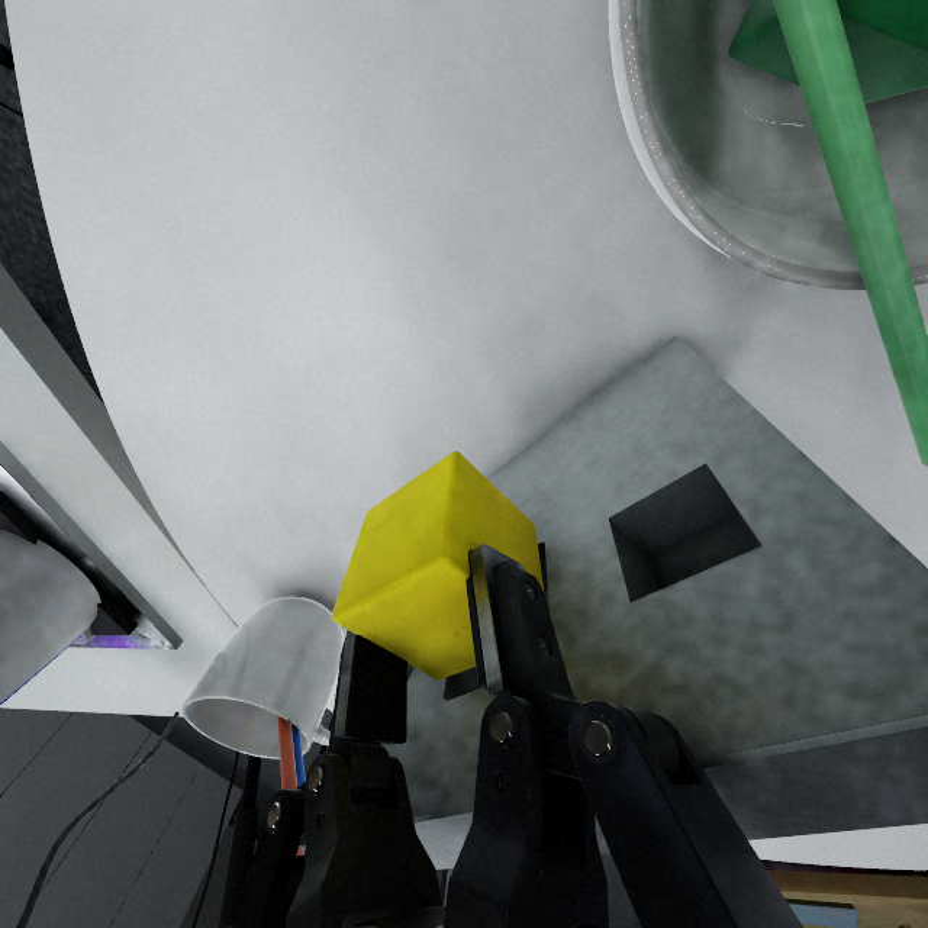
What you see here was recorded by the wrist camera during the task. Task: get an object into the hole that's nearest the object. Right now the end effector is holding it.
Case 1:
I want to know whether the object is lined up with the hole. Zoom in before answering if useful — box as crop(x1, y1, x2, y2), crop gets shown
crop(300, 480, 660, 840)
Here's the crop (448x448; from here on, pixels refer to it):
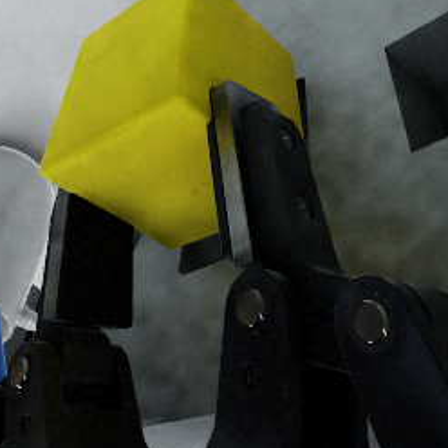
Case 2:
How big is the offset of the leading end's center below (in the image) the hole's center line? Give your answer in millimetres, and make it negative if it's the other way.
-3.9
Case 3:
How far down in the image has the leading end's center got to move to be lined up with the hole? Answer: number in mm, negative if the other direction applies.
3.9
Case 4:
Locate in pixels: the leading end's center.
(236, 148)
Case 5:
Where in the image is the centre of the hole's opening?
(244, 170)
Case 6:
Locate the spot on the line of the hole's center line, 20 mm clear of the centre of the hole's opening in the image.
(198, 137)
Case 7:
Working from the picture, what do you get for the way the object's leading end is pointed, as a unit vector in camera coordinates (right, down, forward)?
[0.66, 0.62, 0.43]
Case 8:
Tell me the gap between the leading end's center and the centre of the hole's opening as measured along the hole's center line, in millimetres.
6.8
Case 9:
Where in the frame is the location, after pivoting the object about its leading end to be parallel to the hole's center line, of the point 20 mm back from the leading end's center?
(189, 114)
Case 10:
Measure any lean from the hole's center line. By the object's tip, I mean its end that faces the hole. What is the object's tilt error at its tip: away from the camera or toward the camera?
The tip is off by 8° away from the camera.
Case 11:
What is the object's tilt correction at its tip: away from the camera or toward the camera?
The tip needs 8° toward the camera.
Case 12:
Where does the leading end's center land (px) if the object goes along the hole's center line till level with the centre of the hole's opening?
(251, 159)
